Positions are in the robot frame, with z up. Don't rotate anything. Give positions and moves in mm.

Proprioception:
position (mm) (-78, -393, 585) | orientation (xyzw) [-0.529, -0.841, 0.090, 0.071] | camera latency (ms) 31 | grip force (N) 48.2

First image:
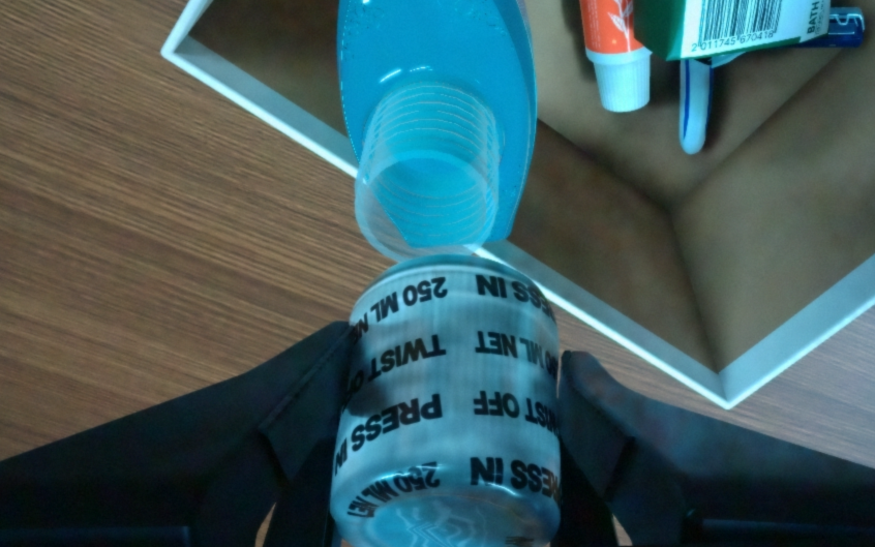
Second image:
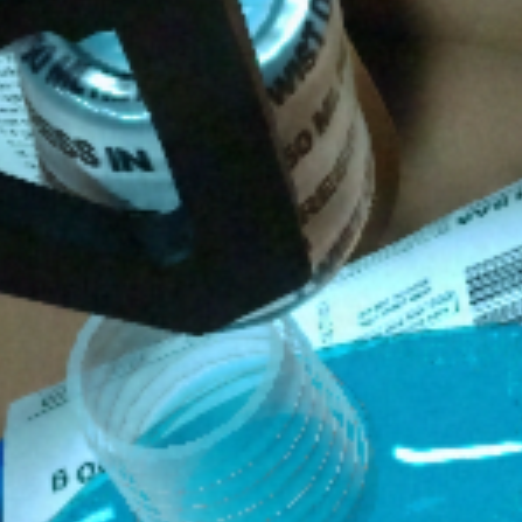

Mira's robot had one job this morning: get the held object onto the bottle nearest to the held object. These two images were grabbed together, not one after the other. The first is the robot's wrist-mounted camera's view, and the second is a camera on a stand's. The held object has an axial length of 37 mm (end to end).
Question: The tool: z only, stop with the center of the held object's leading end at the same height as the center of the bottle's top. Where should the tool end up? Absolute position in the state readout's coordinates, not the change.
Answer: (-78, -393, 571)
